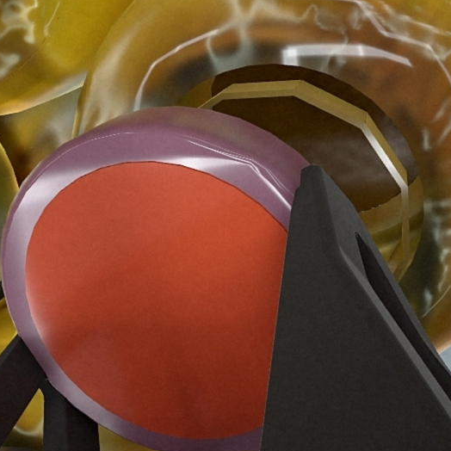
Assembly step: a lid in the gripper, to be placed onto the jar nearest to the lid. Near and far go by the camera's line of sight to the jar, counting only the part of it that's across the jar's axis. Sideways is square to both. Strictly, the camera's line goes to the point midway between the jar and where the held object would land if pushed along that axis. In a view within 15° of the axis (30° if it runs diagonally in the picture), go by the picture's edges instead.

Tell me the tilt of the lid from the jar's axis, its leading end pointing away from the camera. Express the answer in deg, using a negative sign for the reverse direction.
-3.7
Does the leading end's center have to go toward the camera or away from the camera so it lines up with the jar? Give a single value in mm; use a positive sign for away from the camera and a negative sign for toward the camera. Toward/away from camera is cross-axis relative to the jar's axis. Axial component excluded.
-11
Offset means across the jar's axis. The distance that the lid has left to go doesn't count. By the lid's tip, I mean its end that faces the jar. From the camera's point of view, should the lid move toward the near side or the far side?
Toward the near side.
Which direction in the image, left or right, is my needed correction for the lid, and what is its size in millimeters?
Right, 10 mm
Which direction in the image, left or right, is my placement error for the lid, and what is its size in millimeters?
Left, 10 mm
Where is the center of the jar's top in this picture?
[267, 224]
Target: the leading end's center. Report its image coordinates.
[189, 271]
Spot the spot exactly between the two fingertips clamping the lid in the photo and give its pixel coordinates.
[180, 260]
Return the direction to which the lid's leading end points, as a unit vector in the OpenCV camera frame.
[0.28, -0.31, 0.91]
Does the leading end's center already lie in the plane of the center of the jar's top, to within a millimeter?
no
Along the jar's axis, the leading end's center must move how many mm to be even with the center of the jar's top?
15 mm
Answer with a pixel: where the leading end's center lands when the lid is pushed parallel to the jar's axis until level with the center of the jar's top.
[207, 242]
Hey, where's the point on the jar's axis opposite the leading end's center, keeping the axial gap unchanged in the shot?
[254, 252]
